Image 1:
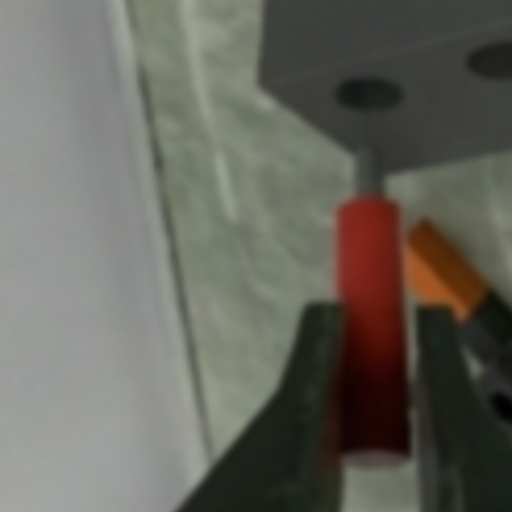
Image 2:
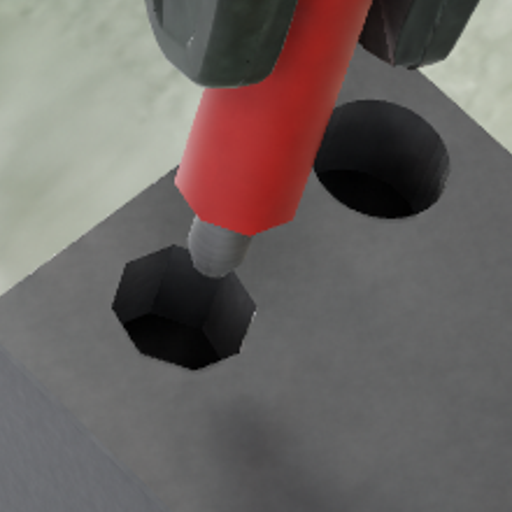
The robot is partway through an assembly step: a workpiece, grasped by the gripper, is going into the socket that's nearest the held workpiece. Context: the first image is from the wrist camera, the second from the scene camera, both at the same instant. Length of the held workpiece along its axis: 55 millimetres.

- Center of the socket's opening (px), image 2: (184, 307)
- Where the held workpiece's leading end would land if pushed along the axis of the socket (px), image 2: (190, 319)
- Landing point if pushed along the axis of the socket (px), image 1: (369, 98)
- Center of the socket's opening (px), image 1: (368, 94)
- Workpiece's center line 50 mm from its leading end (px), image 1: (372, 426)
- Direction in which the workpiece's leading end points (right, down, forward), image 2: [-0.13, 0.59, 0.80]
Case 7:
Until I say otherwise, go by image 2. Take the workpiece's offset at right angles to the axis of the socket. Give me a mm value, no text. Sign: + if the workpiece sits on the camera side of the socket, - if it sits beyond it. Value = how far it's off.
1.1
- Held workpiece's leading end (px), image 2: (211, 264)
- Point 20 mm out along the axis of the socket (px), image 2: (224, 198)
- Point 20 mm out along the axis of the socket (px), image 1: (367, 191)
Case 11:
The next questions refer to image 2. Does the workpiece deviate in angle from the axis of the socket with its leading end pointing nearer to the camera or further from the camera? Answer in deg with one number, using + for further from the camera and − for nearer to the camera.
-4
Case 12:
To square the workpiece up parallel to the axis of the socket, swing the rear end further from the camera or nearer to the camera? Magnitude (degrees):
Nearer, 4°
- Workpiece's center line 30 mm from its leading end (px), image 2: (276, 73)
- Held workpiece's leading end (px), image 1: (369, 147)
